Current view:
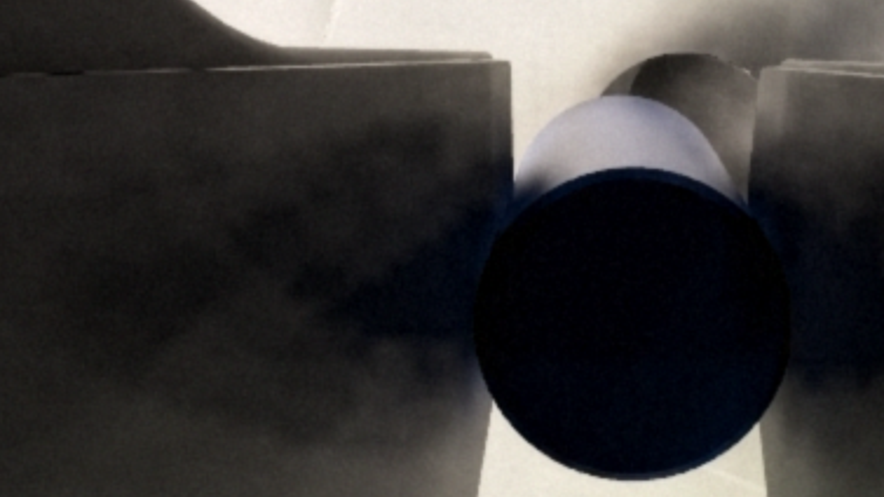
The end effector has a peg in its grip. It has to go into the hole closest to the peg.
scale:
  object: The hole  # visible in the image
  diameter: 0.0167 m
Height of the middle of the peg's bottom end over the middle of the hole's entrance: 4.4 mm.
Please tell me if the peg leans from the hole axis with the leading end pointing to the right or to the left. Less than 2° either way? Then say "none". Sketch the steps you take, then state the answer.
Leading end at (619, 200)
30 mm back along its center line: (626, 265)
If it were straight, that would be at (501, 314)
The difference has a component of 120.7 px to the right
At about 16.02 px/mm, that's 120.7 / 16.02 = 7.5 mm
Its back end leans asin(7.5 / 30) = 14° that way, so its leading end points to the left
Final answer: left

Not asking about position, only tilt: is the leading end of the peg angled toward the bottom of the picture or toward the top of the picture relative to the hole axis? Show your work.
Leading end at (619, 200)
30 mm back along its center line: (626, 265)
If it were straight, that would be at (501, 314)
The difference has a component of 53.6 px toward the top of the picture
At about 15.91 px/mm, that's 53.6 / 15.91 = 3.4 mm
Its back end leans asin(3.4 / 30) = 7° that way, so its leading end points toward the bottom of the picture
Final answer: down

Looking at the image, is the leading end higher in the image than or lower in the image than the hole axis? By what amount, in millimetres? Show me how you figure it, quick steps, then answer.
Leading end at (619, 200), hole at (688, 162)
Gap along the axis ≈ 4.4 mm
Pushed straight in, it lands at (633, 187)
Its miss has a component of 28.5 px toward the bottom of the picture
Scale that way ≈ 12.59 px/mm
Offset = 28.5 / 12.59 = 2.3 mm
Final answer: 2.3 mm lower

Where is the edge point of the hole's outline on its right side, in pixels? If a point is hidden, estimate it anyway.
(797, 168)

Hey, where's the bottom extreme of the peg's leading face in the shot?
(619, 305)

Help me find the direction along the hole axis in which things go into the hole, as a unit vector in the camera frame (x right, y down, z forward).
[0.27, -0.22, 0.94]

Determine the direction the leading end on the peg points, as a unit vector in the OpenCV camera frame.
[0.02, -0.12, 0.99]

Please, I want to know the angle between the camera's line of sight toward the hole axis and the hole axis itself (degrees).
17
